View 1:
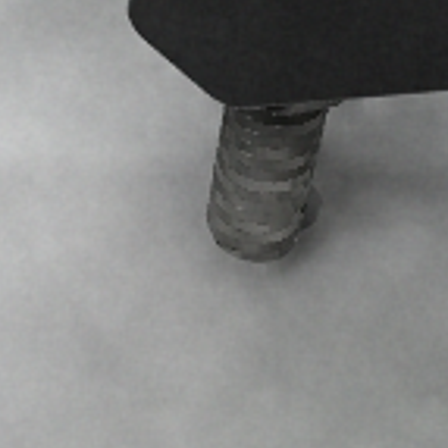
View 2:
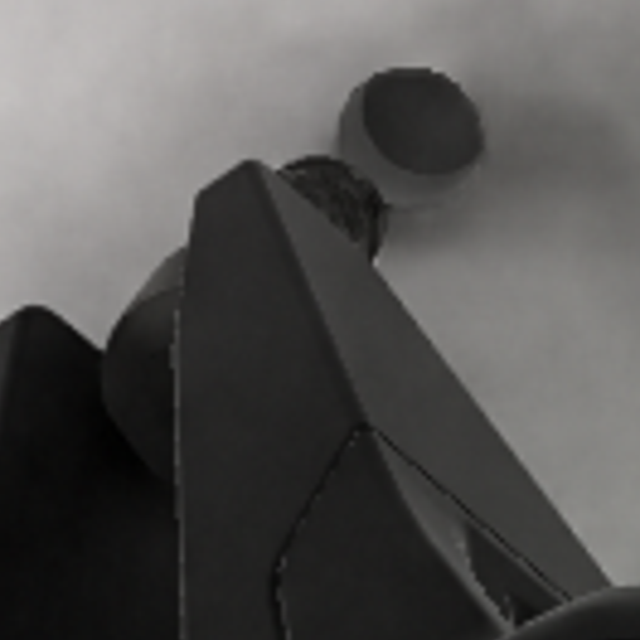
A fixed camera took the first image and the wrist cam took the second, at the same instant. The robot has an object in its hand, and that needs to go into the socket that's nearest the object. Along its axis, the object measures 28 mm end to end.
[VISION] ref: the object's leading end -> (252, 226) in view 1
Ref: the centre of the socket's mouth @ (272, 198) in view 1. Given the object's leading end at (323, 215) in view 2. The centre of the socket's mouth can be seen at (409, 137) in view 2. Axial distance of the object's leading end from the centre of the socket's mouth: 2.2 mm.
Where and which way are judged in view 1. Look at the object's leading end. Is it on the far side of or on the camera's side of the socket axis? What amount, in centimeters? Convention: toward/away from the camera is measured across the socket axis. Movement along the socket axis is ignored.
camera's side, 0.7 cm
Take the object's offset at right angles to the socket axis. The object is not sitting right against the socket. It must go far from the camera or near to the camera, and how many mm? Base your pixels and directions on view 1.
Far from the camera, by 7 mm.
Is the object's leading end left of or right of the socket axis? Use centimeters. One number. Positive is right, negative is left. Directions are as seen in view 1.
-0.1
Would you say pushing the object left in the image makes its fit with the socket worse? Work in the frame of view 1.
Yes
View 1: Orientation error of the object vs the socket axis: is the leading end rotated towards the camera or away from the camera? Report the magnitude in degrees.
away, 7°
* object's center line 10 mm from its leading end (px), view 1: (267, 147)
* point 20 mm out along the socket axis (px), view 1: (303, 17)
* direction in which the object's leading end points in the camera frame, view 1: [-0.04, 0.66, 0.75]
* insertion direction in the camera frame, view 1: [-0.04, 0.75, 0.66]
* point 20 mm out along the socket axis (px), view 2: (360, 211)
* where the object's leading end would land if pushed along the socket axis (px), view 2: (329, 207)
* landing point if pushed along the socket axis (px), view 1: (249, 245)
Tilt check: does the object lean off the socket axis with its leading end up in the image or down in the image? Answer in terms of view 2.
up
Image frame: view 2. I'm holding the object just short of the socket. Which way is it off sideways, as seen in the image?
Left.
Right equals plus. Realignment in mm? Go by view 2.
5 mm
